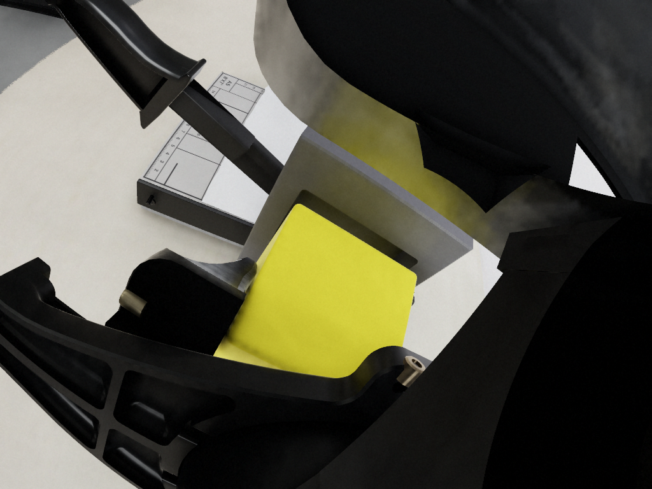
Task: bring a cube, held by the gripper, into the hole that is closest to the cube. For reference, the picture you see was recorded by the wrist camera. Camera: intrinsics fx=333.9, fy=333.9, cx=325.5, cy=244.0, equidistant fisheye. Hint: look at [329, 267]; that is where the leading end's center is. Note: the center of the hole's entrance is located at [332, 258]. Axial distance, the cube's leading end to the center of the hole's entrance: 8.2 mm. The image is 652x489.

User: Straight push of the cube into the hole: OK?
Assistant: Not yet. Swing the cube's tail end 3° nearer to the camera, pivoting on its leading end. Move the cube 3.6 mm further from the camera. Then push it straight in.
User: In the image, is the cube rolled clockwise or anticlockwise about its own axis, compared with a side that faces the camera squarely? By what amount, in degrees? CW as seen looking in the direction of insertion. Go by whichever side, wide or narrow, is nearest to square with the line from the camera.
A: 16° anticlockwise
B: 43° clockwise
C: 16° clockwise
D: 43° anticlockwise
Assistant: C
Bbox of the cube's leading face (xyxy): [257, 199, 419, 312]
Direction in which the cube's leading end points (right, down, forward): [0.31, -0.75, 0.58]
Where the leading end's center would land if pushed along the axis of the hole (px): [334, 254]
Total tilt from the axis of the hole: 3°
